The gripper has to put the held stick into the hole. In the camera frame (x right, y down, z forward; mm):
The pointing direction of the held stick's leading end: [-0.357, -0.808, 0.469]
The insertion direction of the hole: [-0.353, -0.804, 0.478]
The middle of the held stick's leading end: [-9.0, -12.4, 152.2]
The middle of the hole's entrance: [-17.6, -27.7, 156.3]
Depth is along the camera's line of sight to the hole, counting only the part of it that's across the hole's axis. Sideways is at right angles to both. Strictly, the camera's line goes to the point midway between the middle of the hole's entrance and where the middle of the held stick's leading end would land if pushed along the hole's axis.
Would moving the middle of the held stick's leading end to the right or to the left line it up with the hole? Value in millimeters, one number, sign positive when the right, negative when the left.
-1.8
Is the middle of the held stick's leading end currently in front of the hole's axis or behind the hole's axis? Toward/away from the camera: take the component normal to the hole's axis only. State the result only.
behind
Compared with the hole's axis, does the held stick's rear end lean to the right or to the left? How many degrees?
0 deg
